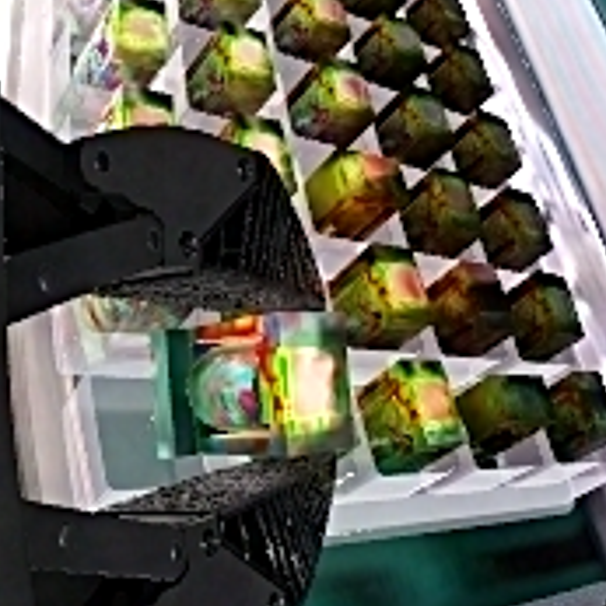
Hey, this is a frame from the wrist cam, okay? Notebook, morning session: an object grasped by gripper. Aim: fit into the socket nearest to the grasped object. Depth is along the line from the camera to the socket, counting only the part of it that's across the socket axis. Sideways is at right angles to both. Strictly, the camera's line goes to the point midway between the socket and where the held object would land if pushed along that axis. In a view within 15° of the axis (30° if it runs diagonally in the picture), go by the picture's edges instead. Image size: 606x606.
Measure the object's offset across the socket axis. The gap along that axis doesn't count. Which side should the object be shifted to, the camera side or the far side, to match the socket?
The camera side, 3.2 mm.
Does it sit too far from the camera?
Yes.
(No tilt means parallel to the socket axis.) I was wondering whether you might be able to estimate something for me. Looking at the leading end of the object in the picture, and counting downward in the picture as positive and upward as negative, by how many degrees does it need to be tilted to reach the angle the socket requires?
+20°
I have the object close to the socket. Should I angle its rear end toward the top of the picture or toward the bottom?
Top
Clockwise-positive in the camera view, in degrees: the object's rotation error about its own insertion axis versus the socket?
-7°
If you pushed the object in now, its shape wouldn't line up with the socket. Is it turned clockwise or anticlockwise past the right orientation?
It's turned anticlockwise past it.
